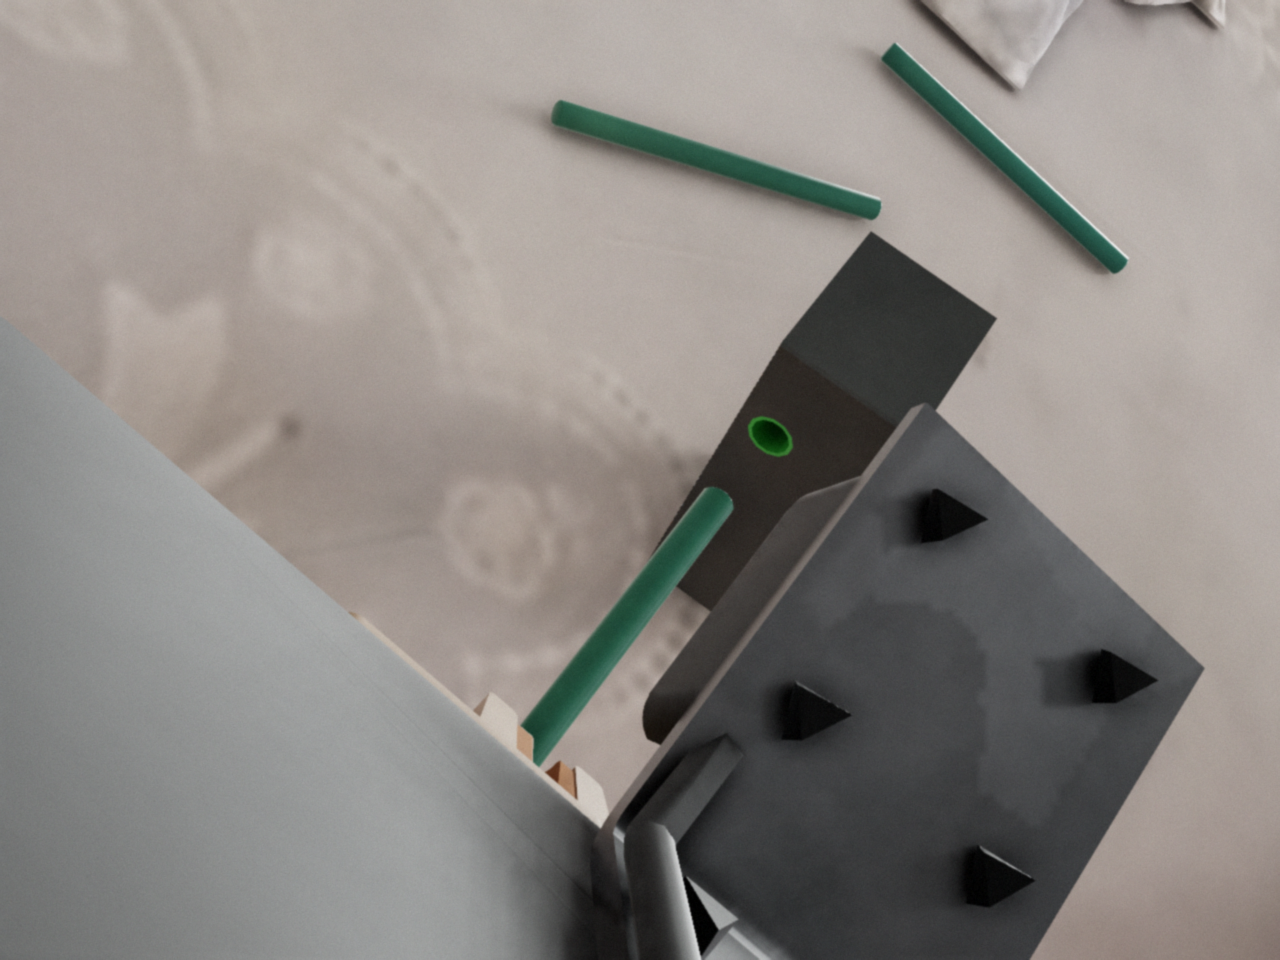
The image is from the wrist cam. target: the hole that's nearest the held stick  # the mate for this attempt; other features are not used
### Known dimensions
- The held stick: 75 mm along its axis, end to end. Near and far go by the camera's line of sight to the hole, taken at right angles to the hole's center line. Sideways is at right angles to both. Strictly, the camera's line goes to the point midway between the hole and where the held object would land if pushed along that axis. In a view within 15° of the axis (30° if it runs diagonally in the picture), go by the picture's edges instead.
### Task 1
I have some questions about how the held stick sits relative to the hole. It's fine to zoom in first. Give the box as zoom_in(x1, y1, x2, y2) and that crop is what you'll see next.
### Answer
zoom_in(540, 330, 880, 670)
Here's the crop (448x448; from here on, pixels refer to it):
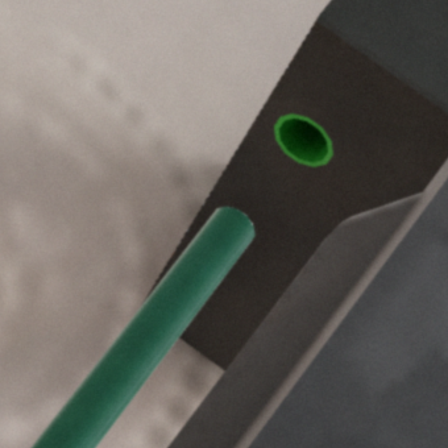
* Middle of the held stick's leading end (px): (236, 222)
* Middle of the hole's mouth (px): (303, 140)
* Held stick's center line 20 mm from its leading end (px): (138, 349)
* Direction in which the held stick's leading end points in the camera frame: [0.52, -0.63, 0.58]
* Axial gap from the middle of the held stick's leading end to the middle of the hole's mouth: 16.9 mm
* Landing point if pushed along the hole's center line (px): (309, 127)
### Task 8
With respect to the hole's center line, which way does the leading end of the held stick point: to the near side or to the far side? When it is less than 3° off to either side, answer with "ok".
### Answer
ok
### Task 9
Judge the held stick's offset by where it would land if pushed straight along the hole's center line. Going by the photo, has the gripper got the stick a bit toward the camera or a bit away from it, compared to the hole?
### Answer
A bit toward the camera, 2.4 mm.
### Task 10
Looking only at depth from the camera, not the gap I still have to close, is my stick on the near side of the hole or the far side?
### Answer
It's on the near side.
